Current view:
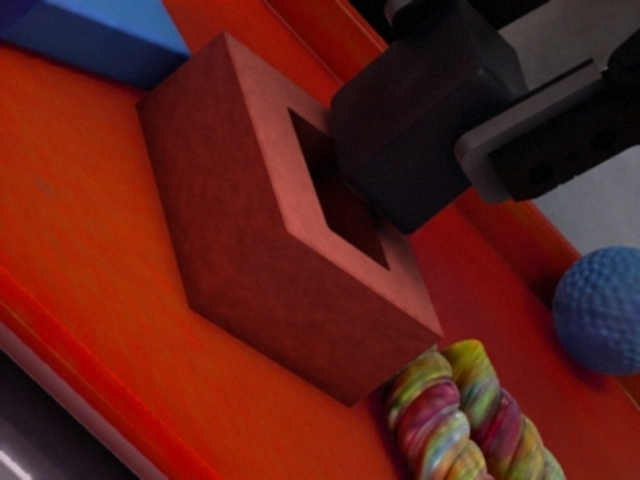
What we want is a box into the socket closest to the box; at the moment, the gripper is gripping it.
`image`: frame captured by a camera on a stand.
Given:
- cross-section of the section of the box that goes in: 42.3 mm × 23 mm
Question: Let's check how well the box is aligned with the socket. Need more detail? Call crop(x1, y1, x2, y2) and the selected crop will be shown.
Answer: crop(250, 10, 590, 350)
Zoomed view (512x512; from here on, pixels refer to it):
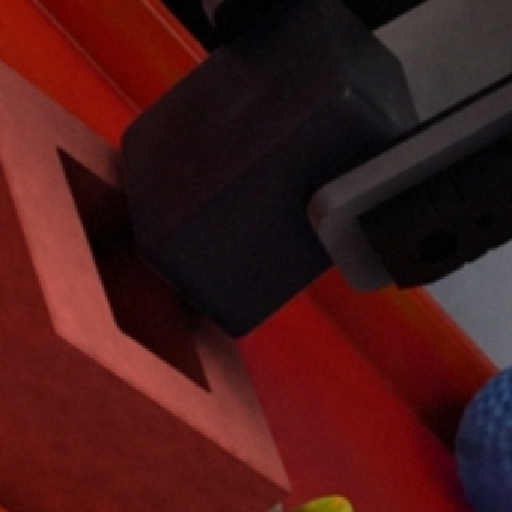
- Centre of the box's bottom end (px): (172, 239)
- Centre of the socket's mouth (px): (132, 268)
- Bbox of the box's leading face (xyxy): [115, 134, 233, 348]
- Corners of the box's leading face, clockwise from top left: (115, 134), (207, 217), (233, 348), (134, 262)
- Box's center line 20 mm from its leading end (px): (265, 161)
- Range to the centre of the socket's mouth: 50.5 cm
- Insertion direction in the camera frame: [-0.74, 0.58, 0.33]
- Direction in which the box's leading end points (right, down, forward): [-0.73, 0.61, 0.33]
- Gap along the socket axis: 3 mm
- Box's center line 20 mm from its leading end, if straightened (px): (267, 164)
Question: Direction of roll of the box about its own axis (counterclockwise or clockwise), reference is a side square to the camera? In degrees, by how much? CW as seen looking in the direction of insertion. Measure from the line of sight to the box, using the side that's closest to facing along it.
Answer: 27 deg counterclockwise
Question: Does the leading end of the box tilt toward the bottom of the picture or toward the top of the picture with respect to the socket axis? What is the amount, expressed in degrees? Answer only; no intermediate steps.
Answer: 2 deg down
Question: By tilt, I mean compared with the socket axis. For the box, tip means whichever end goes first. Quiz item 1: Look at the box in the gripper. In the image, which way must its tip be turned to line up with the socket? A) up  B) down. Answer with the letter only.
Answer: A
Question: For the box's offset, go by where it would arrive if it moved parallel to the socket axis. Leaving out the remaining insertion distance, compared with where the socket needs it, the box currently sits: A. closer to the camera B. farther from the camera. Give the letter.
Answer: B
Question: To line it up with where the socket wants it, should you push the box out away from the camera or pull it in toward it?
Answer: Pull in
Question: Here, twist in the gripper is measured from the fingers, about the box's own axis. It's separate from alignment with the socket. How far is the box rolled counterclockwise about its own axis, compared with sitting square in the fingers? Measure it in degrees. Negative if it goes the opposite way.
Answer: -19
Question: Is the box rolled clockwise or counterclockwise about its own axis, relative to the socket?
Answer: Clockwise
